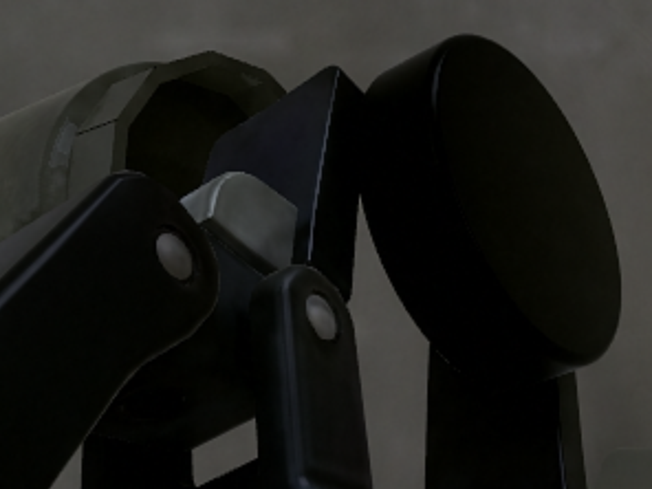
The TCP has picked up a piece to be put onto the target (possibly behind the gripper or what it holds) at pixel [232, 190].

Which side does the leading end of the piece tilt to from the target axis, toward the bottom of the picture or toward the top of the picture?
Down

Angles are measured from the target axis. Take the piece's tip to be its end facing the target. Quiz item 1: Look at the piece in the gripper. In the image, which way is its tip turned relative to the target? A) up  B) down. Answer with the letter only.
B

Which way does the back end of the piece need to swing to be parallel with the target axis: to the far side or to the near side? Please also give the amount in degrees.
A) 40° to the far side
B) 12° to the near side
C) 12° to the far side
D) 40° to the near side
B

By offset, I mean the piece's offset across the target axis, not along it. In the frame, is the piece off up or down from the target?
down

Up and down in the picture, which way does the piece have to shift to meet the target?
Up

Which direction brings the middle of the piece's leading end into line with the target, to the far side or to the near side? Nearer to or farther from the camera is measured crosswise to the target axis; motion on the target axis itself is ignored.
Near side

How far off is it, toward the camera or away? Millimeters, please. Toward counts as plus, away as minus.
-13 mm

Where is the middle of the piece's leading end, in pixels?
(461, 224)

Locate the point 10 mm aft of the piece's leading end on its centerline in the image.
(525, 197)

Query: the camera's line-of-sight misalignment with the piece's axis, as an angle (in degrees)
62°

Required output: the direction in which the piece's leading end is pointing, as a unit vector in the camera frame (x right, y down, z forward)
[-0.81, 0.37, 0.46]

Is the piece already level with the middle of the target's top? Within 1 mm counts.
No

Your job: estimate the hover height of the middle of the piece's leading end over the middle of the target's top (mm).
28 mm

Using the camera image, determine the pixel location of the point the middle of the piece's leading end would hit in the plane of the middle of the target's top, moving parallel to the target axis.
(319, 253)

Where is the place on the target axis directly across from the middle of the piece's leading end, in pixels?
(374, 152)
